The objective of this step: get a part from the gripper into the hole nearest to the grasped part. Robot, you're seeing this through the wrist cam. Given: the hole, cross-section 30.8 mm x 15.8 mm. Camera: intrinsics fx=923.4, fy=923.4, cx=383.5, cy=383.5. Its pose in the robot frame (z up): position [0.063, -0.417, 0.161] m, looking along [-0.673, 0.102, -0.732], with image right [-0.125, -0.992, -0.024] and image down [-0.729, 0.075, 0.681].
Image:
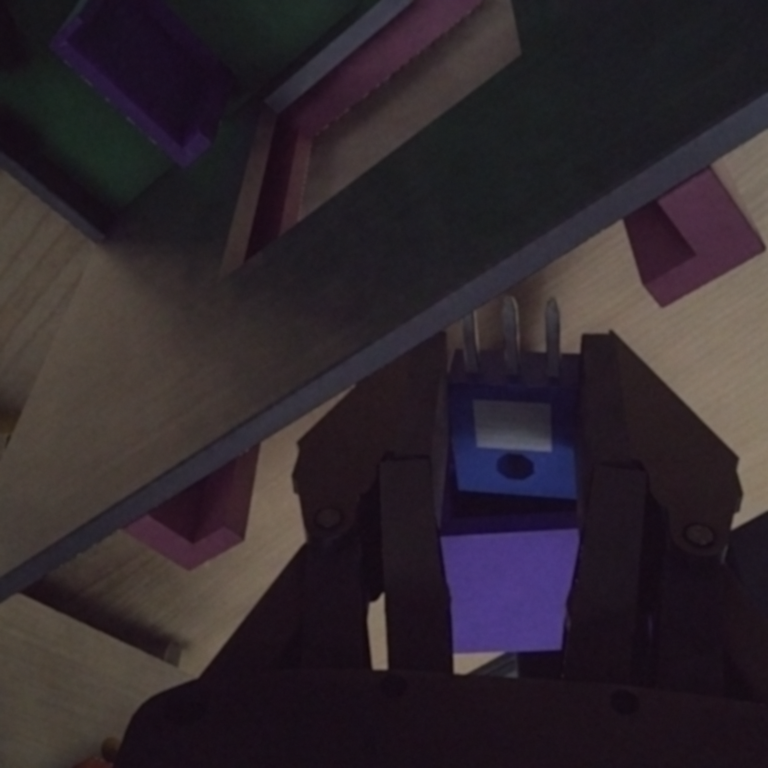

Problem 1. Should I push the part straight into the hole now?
No. Roll the part 11 degrees anticlockwise, as seen from its rear end. Move the part 2 mm toward the viewer. Then slide it straight in.
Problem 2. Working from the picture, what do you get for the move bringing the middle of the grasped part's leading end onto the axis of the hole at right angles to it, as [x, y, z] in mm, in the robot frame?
[0.0, 0.3, 1.9]
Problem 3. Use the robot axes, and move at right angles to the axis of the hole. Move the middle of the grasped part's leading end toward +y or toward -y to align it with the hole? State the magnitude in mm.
0 mm
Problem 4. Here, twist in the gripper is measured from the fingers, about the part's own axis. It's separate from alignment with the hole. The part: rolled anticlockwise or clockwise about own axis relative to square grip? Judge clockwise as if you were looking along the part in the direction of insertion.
clockwise
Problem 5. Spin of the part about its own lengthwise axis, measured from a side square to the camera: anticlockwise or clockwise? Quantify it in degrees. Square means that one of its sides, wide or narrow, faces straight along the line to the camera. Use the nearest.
9 degrees clockwise
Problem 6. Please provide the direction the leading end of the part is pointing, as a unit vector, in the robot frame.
[-1.00, -0.01, 0.03]
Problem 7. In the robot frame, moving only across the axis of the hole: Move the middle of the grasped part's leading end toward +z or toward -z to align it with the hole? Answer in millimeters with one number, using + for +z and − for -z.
2
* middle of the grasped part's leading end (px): (519, 476)
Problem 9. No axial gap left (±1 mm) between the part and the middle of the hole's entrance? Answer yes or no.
yes
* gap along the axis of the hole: 1 mm
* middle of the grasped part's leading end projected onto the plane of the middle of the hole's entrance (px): (519, 479)
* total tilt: 2 degrees
